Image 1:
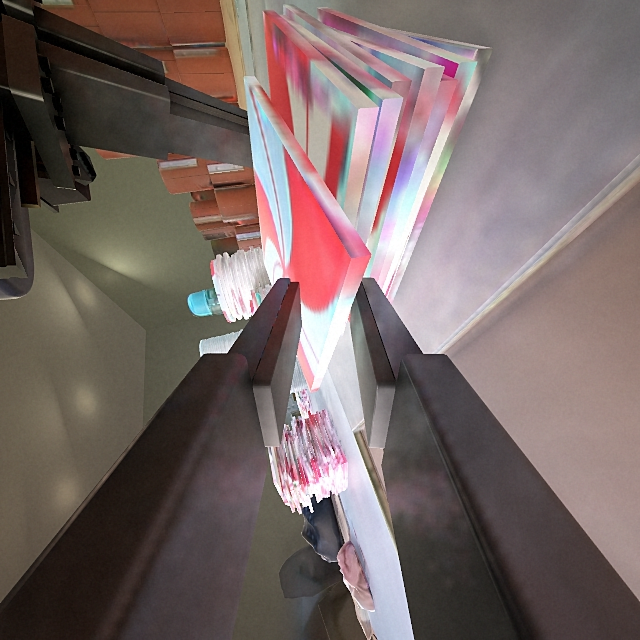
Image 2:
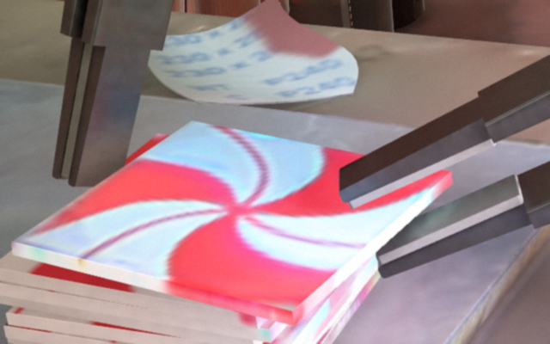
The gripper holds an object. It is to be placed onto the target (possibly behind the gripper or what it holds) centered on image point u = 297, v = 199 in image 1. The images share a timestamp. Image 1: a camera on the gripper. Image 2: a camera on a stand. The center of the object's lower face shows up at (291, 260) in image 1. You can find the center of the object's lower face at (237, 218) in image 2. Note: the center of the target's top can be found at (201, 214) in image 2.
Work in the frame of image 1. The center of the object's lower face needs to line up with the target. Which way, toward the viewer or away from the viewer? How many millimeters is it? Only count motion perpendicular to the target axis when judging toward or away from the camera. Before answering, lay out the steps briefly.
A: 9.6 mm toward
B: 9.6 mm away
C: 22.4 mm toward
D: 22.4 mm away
Image 1: leading end at (291, 260), target at (297, 199)
Image 2: leading end at (237, 218), target at (201, 214)
Let g be the gap along the axis, d the offset away from image 1's camera, and s the offset downward in image 1
s ≈ 26.3 mm
In image 1 it looks 7.0 mm out along the axis: 0.98 g + 0.22 d - 0.02 s = 7.0
In image 2 it looks 10.9 mm across the axis (right is positive): -1.0 d + 0.05 s = 10.9
Solving: g = 9.8 mm, d = -9.6 mm
=> B

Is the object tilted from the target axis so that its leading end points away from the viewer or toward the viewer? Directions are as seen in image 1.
away

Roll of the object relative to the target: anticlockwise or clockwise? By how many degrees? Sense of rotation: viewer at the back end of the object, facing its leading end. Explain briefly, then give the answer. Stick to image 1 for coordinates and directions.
Across its leading end, its midline runs from (264, 197) to (332, 353)
Matched to the target, that would run from (264, 199) to (333, 352)
So it's rolled about 1° clockwise
=> clockwise, 1 degree
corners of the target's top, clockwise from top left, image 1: (260, 7), (359, 106), (324, 337), (280, 223)
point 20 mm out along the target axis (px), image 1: (255, 205)
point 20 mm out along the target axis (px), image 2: (192, 160)
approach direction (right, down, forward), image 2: [0.13, 0.89, 0.45]
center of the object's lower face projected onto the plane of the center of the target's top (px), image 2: (241, 245)
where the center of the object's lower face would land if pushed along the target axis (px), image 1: (312, 256)

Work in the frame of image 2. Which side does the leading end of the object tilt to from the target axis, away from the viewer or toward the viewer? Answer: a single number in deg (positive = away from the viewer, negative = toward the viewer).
-1
